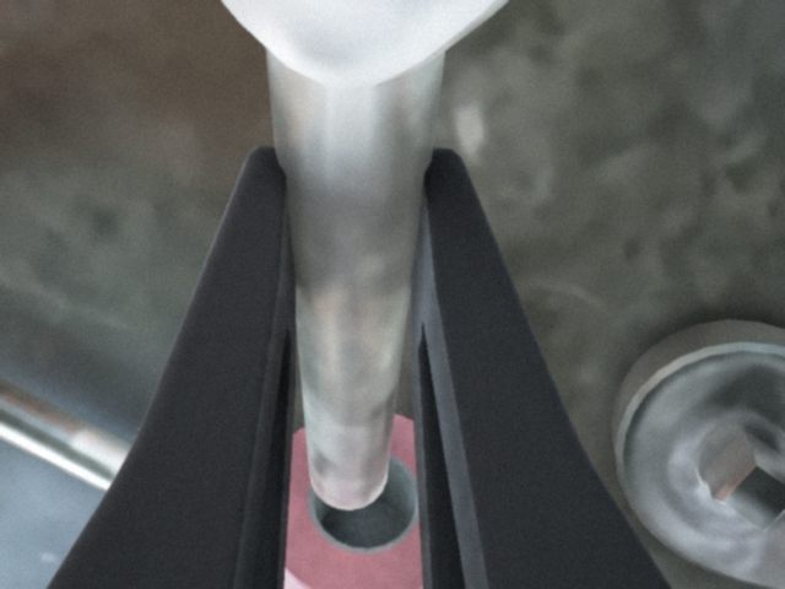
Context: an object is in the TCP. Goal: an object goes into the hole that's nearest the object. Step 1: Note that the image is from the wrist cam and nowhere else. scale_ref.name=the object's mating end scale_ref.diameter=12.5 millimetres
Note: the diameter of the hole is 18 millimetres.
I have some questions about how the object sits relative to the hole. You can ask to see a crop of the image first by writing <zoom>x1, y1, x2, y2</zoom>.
<zoom>170, 209, 550, 589</zoom>
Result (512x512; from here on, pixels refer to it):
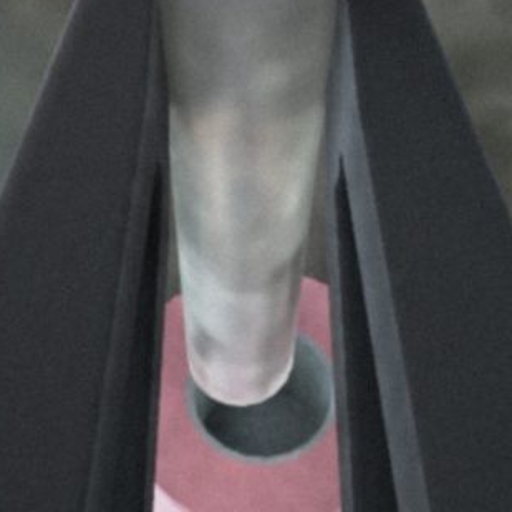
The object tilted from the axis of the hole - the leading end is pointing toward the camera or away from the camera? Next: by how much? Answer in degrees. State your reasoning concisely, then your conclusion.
Leading end at [240, 358]
50 mm back along its center line: [244, 156]
If it were straight, that would be at [246, 100]
The difference has a component of 53.6 px toward the camera
At about 9.09 px/mm, that's 53.6 / 9.09 = 5.9 mm
Its rear end leans asin(5.9 / 50) = 7° that way, so its leading end points away from the camera
Answer: 7° away
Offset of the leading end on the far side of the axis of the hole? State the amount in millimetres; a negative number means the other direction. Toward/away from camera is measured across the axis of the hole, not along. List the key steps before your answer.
Leading end at [240, 358], hole at [262, 390]
Gap along the axis ≈ 14.4 mm
Pushed straight in, it lands at [239, 409]
Its miss has a component of 19.6 px toward the camera
Scale that way ≈ 7.13 px/mm
Offset = 19.6 / 7.13 = 2.7 mm
Answer: -2.7
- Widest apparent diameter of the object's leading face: 104 px
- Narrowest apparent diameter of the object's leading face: 98 px
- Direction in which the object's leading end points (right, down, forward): [-0.05, 0.52, 0.86]
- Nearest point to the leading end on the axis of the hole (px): [265, 339]
